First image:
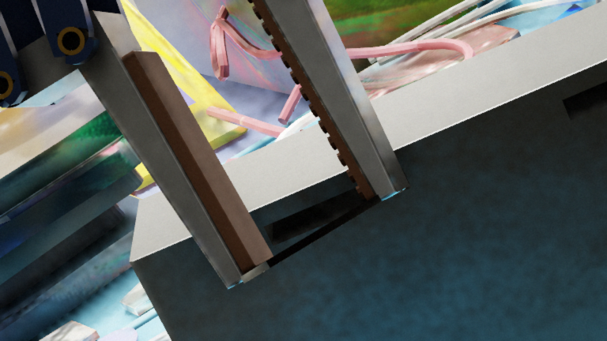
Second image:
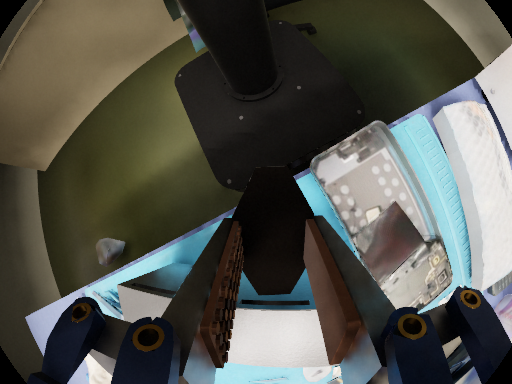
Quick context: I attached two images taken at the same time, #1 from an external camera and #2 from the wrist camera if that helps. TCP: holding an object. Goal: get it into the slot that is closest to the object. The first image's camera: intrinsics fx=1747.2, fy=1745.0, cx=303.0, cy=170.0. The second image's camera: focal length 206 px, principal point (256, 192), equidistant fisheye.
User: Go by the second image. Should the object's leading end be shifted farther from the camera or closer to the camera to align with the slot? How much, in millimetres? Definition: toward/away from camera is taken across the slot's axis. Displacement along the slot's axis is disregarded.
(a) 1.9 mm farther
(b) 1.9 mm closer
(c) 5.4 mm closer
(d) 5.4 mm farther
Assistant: b

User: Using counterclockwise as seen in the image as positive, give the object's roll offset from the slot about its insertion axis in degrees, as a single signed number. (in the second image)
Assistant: 9

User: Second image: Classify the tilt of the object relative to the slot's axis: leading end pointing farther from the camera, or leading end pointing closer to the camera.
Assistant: farther

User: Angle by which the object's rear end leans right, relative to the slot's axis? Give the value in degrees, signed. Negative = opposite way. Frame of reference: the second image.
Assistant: 1

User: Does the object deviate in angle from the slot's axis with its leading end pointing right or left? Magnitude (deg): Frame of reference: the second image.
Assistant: left, 1 degree
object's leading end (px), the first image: (341, 221)
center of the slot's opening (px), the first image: (337, 207)
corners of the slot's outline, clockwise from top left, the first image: (263, 226), (402, 167), (411, 187), (273, 246)
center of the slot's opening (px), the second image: (274, 303)
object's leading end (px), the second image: (274, 293)
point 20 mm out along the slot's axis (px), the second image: (273, 266)
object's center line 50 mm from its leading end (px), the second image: (272, 201)
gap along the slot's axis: 4.5 mm
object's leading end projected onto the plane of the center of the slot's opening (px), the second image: (274, 301)
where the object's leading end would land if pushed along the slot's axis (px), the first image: (340, 213)

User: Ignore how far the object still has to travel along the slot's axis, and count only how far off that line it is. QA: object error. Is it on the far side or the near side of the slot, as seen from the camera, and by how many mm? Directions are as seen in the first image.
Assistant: Far side, 1.8 mm

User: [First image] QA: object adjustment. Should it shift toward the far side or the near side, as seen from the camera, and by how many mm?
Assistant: Near side, 1.8 mm
